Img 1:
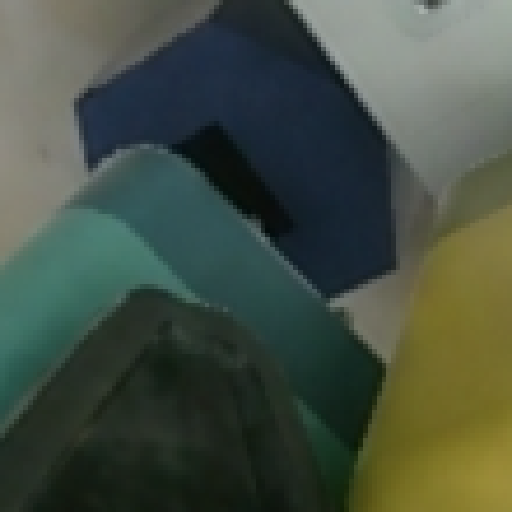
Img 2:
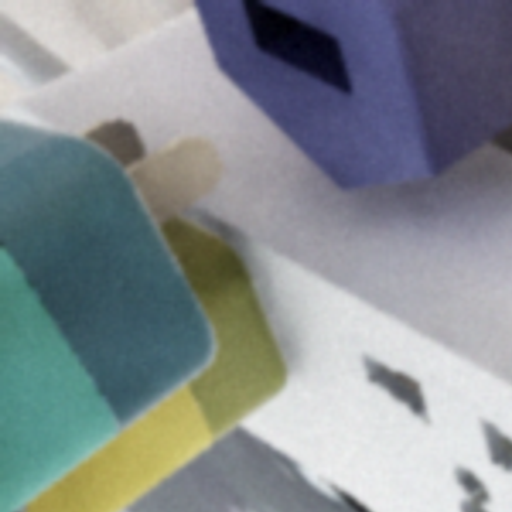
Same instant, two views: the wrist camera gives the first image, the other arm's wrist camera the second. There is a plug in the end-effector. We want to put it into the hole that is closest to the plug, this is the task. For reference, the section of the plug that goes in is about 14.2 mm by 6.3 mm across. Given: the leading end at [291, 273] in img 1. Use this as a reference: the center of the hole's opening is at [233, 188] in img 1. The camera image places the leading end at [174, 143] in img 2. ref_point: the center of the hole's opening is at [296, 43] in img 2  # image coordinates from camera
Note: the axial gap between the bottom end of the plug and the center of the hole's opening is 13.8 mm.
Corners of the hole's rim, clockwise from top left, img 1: [168, 148], [217, 120], [297, 227], [248, 253]
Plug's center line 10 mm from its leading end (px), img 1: [255, 326]
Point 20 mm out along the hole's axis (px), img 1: [174, 289]
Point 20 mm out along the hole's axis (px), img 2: [139, 131]
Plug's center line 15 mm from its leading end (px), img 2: [58, 214]
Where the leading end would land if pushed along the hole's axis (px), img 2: [276, 85]
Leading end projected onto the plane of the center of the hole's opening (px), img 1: [323, 203]
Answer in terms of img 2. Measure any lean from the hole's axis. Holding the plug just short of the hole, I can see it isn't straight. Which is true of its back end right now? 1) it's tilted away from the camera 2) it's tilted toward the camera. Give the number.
2
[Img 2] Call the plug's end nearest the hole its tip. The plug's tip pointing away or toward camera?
away
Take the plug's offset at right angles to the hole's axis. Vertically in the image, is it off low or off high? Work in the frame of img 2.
Low
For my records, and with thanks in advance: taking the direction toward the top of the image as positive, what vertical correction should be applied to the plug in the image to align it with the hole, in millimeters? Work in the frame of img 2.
+2.6 mm
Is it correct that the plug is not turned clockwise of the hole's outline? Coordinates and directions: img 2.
Yes
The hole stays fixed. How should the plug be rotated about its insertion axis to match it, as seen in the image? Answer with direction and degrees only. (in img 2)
clockwise 12 degrees
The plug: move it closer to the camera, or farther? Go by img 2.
Closer
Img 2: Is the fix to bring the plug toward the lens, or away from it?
Toward the lens, 9.6 mm.
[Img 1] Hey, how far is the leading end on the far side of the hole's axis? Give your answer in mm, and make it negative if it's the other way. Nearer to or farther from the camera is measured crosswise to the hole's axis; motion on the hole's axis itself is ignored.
-3.5
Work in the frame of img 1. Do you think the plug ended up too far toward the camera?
Yes
